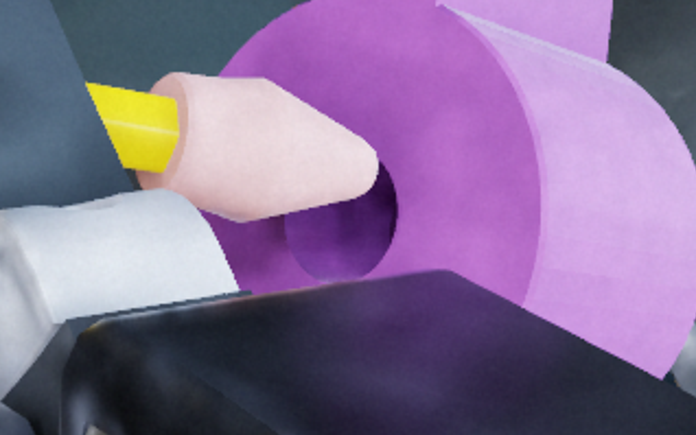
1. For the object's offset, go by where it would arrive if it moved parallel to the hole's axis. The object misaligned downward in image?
No

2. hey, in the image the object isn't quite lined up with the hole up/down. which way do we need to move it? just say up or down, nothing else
down

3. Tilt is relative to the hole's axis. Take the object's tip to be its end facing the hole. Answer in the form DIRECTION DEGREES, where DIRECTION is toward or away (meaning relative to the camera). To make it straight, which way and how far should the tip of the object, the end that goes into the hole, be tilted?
away 21.4

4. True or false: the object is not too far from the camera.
True

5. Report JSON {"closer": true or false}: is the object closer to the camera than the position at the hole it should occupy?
{"closer": true}
